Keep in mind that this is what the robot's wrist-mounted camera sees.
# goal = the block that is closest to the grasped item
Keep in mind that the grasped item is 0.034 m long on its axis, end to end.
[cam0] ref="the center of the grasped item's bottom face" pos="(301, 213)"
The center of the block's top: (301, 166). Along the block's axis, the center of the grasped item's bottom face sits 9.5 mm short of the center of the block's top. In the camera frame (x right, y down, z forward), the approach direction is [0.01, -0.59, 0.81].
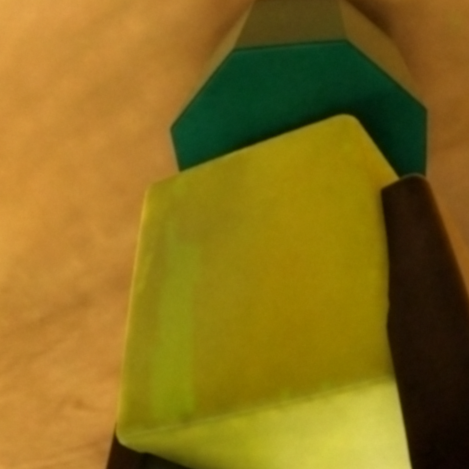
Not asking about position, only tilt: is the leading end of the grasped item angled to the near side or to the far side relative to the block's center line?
Near side
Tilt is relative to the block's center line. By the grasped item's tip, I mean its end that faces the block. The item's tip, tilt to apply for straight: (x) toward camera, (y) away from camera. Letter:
y
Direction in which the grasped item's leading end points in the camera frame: [-0.08, -0.76, 0.64]
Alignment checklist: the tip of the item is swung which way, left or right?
left
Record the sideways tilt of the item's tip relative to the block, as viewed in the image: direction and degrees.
Left, 6°
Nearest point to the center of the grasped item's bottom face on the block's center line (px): (300, 199)
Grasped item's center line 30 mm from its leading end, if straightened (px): (296, 384)
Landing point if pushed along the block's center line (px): (302, 179)
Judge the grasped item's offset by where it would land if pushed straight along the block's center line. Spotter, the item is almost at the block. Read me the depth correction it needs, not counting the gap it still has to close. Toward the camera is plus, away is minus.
+2.1 mm
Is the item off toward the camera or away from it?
away
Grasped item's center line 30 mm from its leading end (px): (324, 420)
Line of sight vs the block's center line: 28°
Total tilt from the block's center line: 15°
